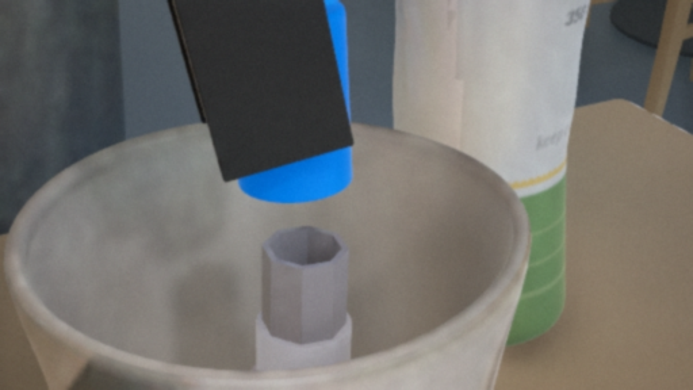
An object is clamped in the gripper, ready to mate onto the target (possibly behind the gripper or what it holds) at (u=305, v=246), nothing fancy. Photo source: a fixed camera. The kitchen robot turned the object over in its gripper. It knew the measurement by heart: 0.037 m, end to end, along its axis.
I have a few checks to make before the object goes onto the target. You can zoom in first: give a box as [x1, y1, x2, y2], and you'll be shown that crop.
[180, 140, 360, 320]
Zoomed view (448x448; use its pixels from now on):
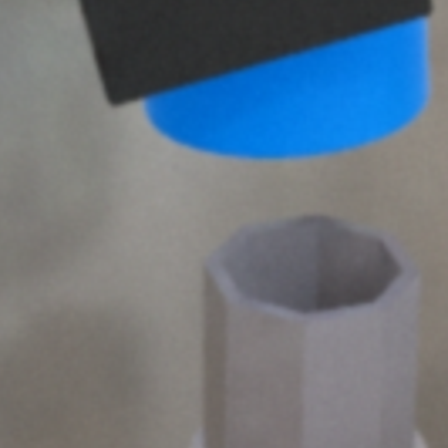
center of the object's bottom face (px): (287,99)
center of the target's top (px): (312,266)
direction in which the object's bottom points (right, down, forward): [0.04, 0.91, 0.42]
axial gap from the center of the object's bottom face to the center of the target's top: 17.4 mm
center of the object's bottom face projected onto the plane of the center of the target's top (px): (284,278)

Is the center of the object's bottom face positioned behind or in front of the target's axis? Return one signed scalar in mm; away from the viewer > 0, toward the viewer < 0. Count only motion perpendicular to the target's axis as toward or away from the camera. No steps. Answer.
-2.2

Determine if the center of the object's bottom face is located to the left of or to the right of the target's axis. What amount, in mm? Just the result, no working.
left, 2.4 mm

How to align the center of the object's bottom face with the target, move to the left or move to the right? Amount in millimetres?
right, 2.4 mm

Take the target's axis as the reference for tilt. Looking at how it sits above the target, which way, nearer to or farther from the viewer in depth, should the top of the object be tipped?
Toward the viewer
